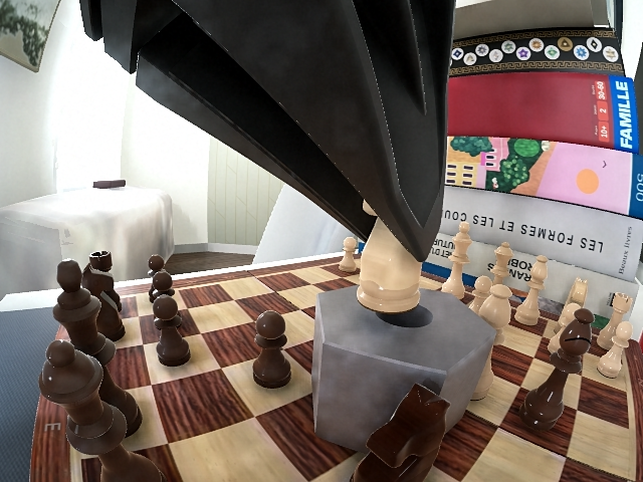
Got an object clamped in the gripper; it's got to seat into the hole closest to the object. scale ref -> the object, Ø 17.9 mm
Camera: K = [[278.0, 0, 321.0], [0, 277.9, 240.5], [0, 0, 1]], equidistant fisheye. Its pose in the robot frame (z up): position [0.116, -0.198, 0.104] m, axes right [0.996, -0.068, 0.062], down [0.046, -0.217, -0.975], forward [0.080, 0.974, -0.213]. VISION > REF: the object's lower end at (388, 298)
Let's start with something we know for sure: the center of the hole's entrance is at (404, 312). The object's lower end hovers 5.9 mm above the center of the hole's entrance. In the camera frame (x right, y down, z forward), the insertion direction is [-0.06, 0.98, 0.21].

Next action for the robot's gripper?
Tilt the object's rear end 3 degrees right and 3 degrees to the far side, pivoting on its bottom. Shift the object 5.4 mm right and 4.9 mm to the far side. Then guide it straight in.
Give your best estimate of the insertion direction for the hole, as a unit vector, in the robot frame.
[0.00, 0.00, -1.00]
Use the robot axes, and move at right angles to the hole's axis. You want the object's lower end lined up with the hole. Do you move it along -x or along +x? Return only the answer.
+x
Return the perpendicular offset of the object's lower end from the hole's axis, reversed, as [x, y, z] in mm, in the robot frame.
[6.9, 2.5, 0.0]
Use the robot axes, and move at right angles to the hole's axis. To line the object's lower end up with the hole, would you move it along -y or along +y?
+y
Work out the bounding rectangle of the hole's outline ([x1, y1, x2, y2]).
[374, 300, 433, 327]
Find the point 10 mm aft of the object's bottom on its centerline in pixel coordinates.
(390, 265)
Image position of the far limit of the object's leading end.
(390, 286)
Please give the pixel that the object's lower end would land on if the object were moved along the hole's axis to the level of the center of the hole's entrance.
(385, 317)
